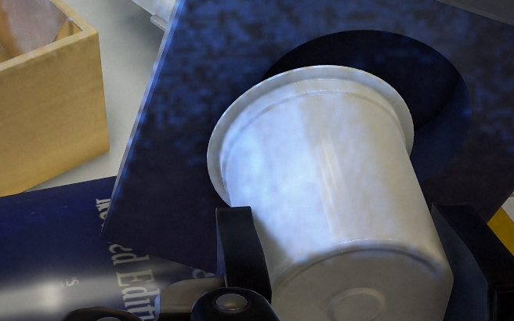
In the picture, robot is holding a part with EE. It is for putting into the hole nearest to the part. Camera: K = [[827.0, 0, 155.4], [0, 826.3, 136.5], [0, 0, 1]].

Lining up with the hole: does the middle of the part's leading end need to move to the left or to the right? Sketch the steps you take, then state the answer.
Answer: Leading end at (309, 151), hole at (357, 120)
Gap along the axis ≈ 5.1 mm
Pushed straight in, it lands at (309, 136)
Its miss has a component of 47.5 px to the left
Scale that way ≈ 4.38 px/mm
Offset = 47.5 / 4.38 = 10.8 mm
Answer: right

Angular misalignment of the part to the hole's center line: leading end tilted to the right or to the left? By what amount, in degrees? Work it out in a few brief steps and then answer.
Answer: Leading end at (309, 151)
30 mm back along its center line: (337, 246)
If it were straight, that would be at (306, 248)
The difference has a component of 31.0 px to the right
At about 4.99 px/mm, that's 31.0 / 4.99 = 6.2 mm
Its back end leans asin(6.2 / 30) = 12° that way, so its leading end points to the left
Answer: 12 degrees left

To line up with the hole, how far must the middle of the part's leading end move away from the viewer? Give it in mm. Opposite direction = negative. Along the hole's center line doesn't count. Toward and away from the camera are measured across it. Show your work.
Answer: Leading end at (309, 151), hole at (357, 120)
Gap along the axis ≈ 5.1 mm
Pushed straight in, it lands at (309, 136)
Its miss has a component of 16.0 px away from the viewer
Scale that way ≈ 3.28 px/mm
Offset = 16.0 / 3.28 = 4.9 mm
Answer: -4.9

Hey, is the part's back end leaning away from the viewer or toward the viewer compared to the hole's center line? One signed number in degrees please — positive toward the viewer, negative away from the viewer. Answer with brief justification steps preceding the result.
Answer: If it were straight, the part would be seen about 42° from end-on
It's seen about 42° from end-on
Its back end leans 42 - 42 = 0°
Answer: 0
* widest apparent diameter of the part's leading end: 209 px
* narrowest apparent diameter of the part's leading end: 154 px
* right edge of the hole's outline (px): (472, 120)
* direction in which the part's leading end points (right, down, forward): [-0.04, -0.63, 0.77]
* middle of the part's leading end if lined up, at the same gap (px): (357, 135)
